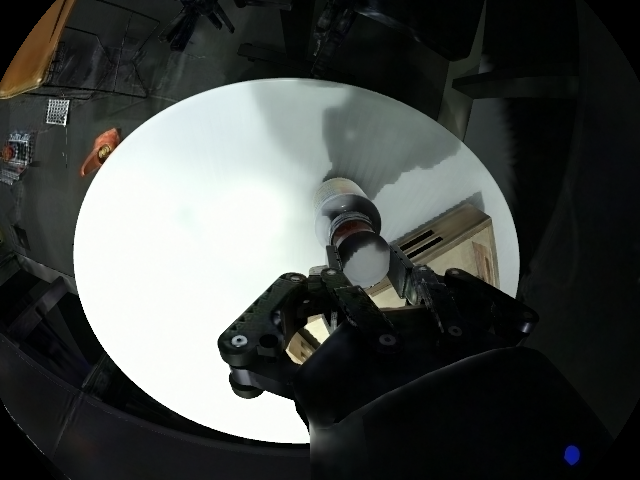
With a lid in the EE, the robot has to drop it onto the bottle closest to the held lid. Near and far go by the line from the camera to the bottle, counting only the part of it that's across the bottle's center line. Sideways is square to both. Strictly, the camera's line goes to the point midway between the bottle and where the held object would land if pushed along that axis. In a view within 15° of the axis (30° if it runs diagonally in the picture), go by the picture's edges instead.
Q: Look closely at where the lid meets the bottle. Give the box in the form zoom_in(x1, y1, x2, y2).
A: zoom_in(290, 180, 410, 300)
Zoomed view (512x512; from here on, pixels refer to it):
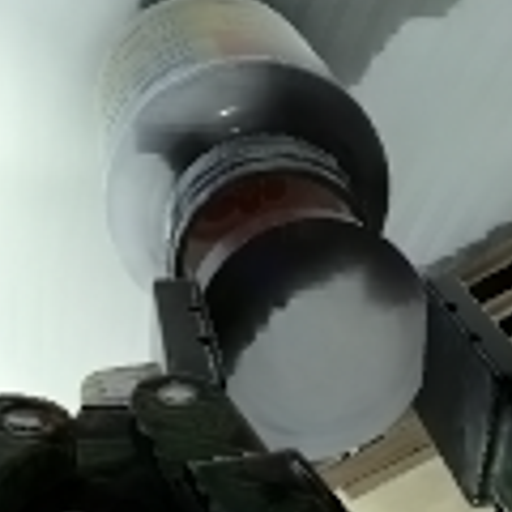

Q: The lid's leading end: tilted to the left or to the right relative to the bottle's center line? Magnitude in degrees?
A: Left, 7 degrees

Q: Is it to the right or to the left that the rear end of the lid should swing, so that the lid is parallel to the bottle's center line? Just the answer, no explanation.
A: Left

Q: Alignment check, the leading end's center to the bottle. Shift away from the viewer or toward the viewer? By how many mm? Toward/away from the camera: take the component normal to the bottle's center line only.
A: Toward, 7.8 mm

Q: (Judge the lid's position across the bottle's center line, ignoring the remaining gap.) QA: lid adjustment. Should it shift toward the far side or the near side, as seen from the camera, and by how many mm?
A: Near side, 7.8 mm

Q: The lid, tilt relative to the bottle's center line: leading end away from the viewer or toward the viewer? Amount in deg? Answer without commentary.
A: Away, 16 degrees

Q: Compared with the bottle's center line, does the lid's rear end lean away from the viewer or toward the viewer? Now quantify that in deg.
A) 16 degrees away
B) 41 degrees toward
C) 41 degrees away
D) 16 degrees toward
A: D
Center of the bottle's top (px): (275, 262)
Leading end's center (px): (300, 326)
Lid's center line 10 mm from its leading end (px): (313, 340)
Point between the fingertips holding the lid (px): (301, 334)
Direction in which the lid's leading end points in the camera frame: [-0.05, -0.15, 0.99]
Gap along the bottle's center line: 9.6 mm
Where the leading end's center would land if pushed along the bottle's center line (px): (289, 299)
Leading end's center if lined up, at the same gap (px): (285, 288)
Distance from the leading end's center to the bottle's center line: 7.8 mm
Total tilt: 17 degrees
